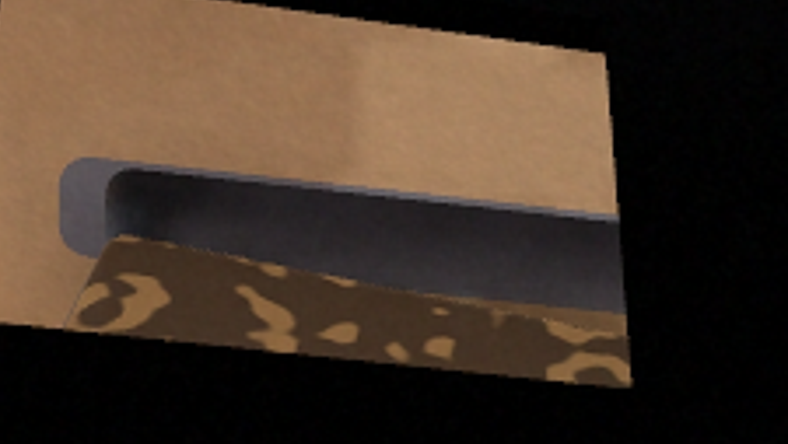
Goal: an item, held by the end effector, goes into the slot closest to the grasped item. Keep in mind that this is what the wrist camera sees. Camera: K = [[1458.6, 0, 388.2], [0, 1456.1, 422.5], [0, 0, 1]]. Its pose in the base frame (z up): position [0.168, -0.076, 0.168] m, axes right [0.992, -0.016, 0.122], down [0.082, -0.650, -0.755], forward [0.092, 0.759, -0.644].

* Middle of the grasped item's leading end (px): (402, 317)
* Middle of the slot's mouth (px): (400, 241)
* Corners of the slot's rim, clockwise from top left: (105, 165), (697, 230), (670, 312), (104, 253)
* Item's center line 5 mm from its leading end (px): (396, 340)
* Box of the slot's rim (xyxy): [104, 165, 697, 312]
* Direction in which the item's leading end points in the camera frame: [0.15, -0.65, 0.75]
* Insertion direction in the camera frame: [-0.02, -0.65, 0.76]
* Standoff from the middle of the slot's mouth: 14.6 mm
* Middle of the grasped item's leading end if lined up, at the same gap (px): (402, 305)
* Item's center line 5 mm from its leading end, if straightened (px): (403, 340)
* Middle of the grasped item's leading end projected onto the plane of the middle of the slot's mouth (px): (399, 253)
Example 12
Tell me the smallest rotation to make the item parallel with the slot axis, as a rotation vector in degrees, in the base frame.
[-1, 0, 9]
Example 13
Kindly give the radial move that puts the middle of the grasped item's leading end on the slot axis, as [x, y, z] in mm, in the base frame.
[-0.2, 0.0, 2.0]
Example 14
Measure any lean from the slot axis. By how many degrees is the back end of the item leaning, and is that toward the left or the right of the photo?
9°, toward the left.
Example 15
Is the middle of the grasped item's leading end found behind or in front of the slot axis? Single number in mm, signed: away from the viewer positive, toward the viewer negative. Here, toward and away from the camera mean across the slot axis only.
2.0
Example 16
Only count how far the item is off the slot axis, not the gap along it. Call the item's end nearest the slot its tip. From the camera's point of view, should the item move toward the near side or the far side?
Toward the near side.
